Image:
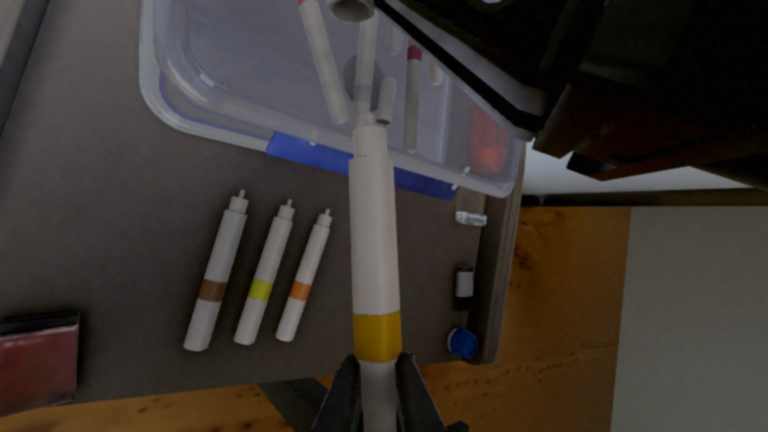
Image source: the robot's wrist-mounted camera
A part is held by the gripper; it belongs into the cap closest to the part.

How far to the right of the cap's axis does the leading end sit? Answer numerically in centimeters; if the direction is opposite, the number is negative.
0.5
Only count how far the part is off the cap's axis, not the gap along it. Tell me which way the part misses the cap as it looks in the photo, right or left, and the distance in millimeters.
Right, 5 millimeters
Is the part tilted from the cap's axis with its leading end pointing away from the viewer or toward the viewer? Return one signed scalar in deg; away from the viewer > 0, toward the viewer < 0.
10
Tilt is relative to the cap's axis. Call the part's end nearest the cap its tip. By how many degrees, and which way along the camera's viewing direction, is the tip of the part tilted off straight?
10° away from the camera
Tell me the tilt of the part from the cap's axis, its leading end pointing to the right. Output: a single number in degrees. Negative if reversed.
-1
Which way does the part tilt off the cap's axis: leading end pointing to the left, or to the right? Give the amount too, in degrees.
1° left
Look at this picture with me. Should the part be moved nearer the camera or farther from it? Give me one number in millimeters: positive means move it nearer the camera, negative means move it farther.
+4 mm
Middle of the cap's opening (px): [350, 11]
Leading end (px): [369, 112]
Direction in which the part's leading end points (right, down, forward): [-0.04, -0.99, 0.12]
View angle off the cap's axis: 60°
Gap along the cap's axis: 2.8 cm
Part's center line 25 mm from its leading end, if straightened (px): [369, 193]
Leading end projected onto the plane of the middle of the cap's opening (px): [368, 19]
